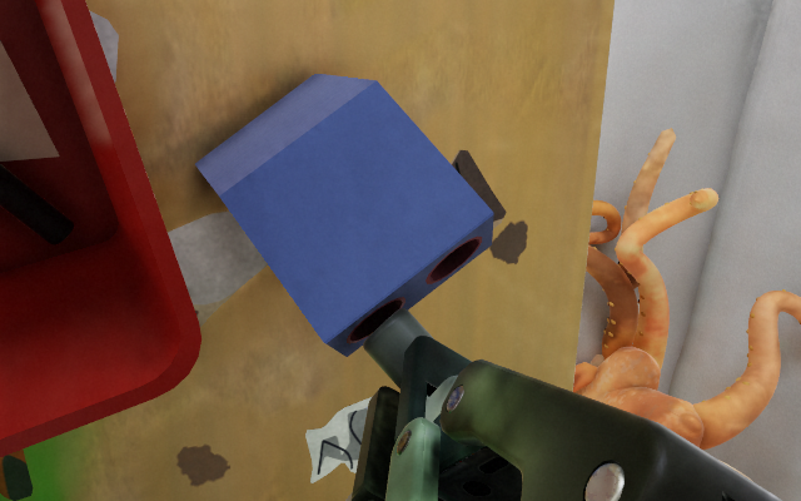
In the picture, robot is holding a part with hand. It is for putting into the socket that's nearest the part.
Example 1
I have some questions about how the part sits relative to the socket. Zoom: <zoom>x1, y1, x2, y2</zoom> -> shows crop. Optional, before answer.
<zoom>310, 240, 440, 370</zoom>
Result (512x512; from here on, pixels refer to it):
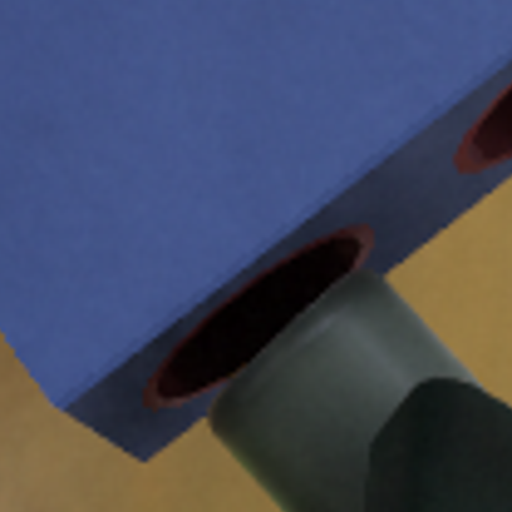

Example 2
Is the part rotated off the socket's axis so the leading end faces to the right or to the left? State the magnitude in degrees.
left, 5°

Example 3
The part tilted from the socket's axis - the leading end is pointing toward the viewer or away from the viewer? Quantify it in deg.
toward, 12°

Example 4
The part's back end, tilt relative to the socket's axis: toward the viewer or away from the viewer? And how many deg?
away, 12°

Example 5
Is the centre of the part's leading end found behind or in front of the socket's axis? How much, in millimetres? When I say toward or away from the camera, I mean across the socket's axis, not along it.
0.0 mm
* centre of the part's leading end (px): (280, 335)
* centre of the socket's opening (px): (260, 318)
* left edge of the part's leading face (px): (195, 415)
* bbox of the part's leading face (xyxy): [196, 257, 363, 413]
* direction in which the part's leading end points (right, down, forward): [-0.68, -0.73, 0.09]
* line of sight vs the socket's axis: 76°
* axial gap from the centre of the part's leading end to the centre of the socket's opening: 1.8 mm
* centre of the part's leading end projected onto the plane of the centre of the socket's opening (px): (264, 314)
